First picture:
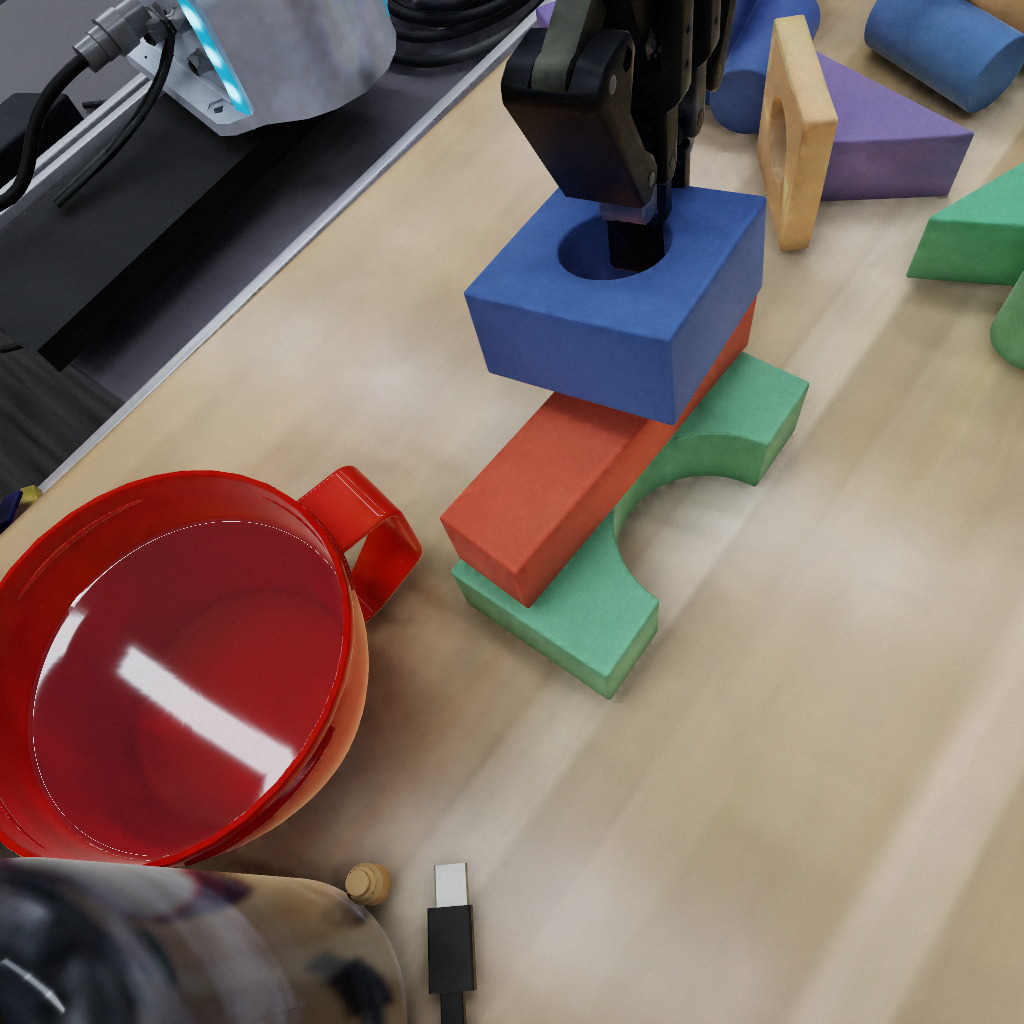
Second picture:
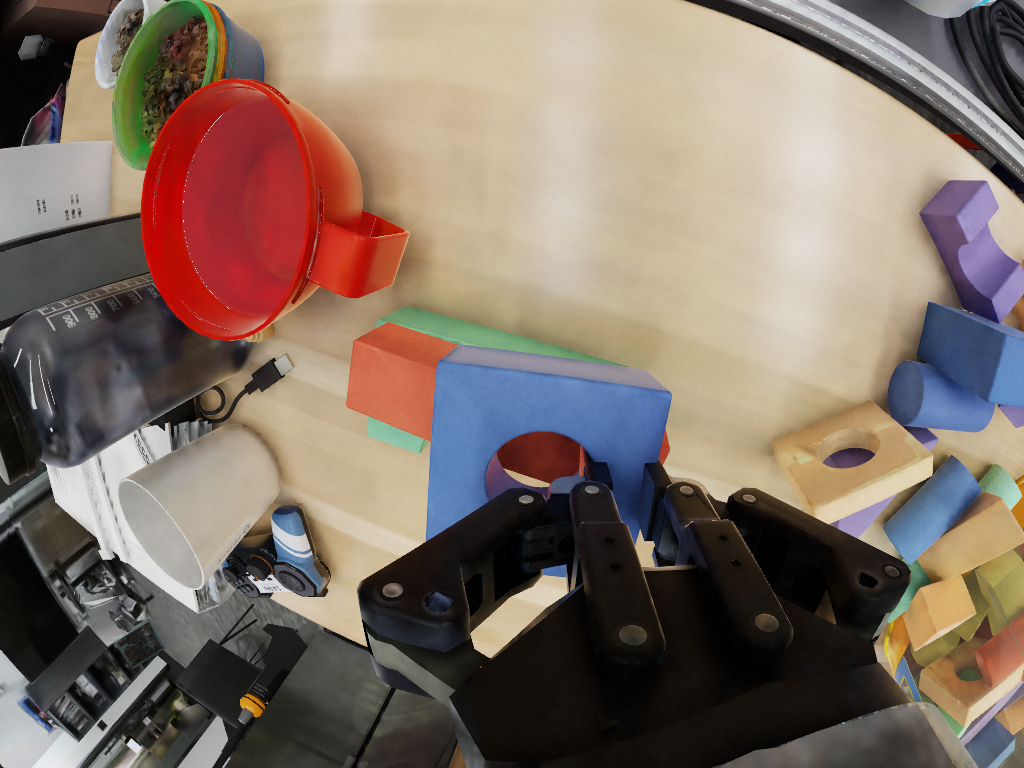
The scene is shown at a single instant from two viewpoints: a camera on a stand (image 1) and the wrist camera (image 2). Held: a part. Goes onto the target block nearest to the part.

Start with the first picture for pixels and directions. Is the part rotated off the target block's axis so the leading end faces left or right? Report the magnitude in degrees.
Right, 4°
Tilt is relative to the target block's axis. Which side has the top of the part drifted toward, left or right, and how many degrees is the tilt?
Left, 4°
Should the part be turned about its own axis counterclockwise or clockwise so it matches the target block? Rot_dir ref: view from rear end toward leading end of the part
Clockwise
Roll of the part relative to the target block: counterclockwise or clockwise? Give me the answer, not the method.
Counterclockwise
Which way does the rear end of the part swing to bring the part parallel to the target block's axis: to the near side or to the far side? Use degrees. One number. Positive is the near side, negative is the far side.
+11
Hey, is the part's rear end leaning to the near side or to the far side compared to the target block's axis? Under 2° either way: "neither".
Far side
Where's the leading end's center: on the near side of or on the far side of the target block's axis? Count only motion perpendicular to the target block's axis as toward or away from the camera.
Far side
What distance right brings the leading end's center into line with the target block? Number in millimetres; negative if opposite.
-7
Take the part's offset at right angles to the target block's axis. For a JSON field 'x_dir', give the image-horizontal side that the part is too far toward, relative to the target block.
right
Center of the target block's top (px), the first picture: [607, 395]
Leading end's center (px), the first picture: [624, 330]
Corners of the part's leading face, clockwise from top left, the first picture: [585, 252], [763, 286], [674, 428], [486, 373]
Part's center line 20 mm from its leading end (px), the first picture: [619, 285]
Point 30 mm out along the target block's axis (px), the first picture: [604, 344]
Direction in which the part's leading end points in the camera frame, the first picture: [0.20, 0.60, 0.77]
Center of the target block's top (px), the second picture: [495, 430]
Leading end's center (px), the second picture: [541, 445]
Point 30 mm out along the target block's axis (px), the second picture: [477, 466]
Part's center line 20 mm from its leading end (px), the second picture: [541, 465]
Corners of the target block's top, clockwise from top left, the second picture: [351, 340], [672, 449], [638, 514], [344, 409]
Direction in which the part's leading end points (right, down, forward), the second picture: [0.06, -0.24, 0.97]
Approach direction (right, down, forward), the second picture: [0.21, -0.36, 0.91]
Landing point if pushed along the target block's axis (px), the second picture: [545, 432]
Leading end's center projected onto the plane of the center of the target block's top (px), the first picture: [625, 349]
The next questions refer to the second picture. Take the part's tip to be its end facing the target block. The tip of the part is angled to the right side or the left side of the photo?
It is angled to the left side.
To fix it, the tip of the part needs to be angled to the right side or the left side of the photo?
It needs to be angled to the right side.
